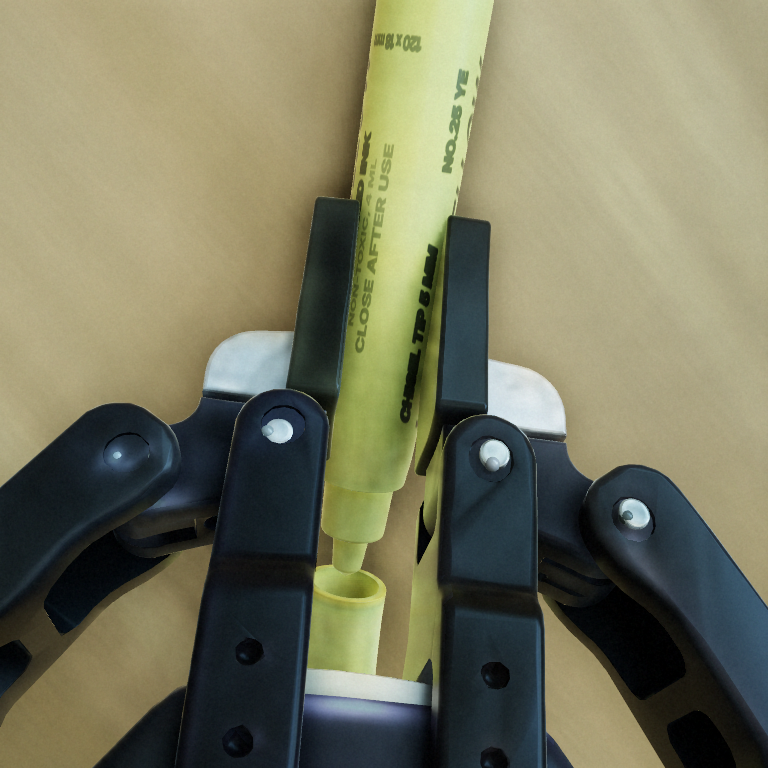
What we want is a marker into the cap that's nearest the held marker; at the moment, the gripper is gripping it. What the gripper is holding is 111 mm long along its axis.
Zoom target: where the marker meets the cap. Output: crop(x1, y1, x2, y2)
crop(190, 440, 420, 670)
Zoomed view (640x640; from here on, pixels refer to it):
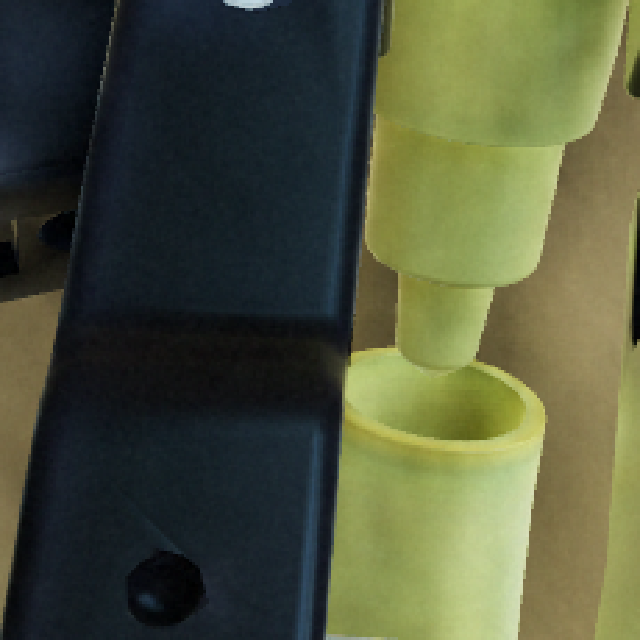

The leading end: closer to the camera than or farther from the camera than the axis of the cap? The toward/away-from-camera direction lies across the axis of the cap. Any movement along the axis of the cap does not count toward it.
Closer

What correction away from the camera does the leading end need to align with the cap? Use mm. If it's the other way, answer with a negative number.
3.5

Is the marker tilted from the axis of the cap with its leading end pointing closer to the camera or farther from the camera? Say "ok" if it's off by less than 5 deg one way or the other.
ok

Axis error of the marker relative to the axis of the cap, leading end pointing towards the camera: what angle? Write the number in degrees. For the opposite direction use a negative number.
-1

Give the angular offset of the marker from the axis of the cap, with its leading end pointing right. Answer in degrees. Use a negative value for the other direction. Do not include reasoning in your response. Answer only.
1
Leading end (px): (431, 379)
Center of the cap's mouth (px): (433, 396)
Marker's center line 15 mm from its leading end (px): (465, 163)
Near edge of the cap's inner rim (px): (426, 437)
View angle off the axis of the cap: 65 deg
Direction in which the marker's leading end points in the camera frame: [-0.15, 0.96, 0.23]
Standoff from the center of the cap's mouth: 2.8 mm
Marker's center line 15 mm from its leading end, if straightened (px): (471, 163)
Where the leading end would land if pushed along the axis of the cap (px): (423, 418)
